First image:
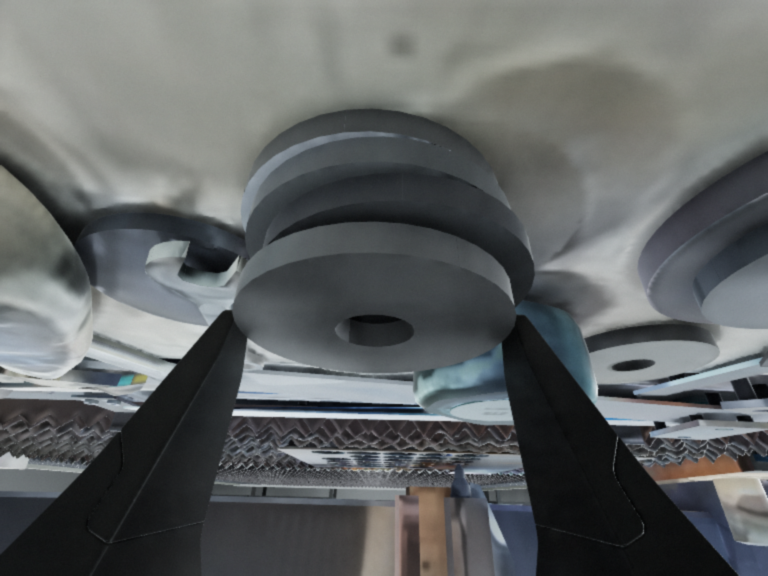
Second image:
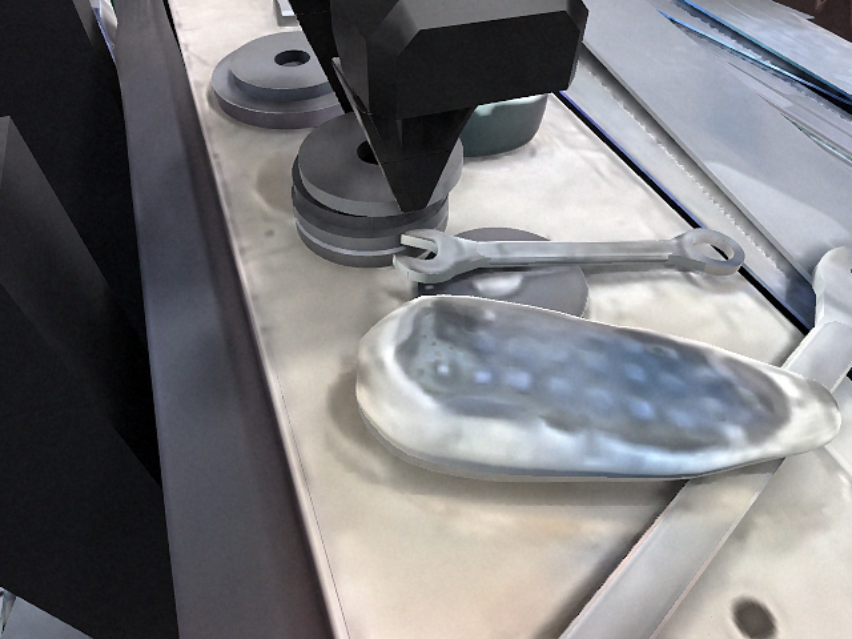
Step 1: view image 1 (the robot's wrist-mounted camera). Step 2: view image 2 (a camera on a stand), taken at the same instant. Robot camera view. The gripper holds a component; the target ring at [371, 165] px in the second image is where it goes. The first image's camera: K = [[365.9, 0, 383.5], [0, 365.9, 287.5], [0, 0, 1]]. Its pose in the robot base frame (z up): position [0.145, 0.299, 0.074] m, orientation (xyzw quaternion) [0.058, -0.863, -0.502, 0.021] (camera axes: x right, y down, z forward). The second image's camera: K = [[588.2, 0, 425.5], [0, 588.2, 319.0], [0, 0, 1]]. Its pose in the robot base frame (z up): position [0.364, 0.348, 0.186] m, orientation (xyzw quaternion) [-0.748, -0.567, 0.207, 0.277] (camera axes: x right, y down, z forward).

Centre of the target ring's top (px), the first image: [394, 292]
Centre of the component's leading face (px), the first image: [375, 307]
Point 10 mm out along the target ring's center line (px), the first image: [394, 325]
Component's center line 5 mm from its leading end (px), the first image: [375, 323]
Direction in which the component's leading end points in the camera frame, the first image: [0.01, -0.86, 0.51]
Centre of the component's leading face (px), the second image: [381, 164]
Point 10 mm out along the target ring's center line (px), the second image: [370, 147]
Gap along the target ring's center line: 3 mm
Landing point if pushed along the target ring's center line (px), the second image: [382, 170]
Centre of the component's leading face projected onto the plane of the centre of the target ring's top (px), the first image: [375, 297]

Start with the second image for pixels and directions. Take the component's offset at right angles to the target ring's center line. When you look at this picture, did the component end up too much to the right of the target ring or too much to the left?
right

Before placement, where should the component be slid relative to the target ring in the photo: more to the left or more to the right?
It should be slid more to the left.

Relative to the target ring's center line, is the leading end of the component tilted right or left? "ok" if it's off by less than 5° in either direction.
ok

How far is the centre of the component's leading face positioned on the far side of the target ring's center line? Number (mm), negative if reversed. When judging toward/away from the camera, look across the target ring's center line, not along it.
-4

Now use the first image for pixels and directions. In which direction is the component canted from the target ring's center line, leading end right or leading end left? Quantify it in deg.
Left, 1°

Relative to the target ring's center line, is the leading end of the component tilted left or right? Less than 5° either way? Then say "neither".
neither
